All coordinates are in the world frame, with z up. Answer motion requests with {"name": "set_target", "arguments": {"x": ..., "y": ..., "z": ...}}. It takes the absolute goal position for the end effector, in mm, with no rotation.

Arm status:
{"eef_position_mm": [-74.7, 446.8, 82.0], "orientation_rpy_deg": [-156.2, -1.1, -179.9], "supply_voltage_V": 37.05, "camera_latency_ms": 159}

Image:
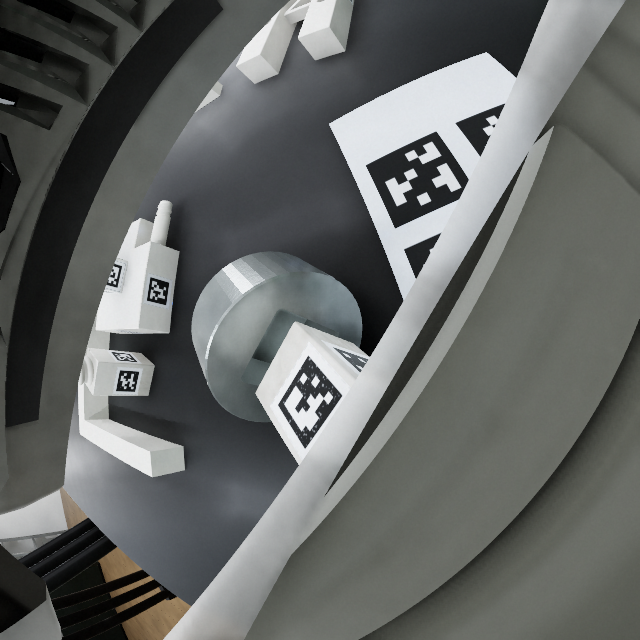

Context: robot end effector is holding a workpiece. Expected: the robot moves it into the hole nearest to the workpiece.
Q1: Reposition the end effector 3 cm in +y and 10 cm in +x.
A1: {"name": "set_target", "arguments": {"x": 25.3, "y": 476.8, "z": 82.0}}
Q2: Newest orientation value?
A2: [-156.2, -1.1, -179.9]
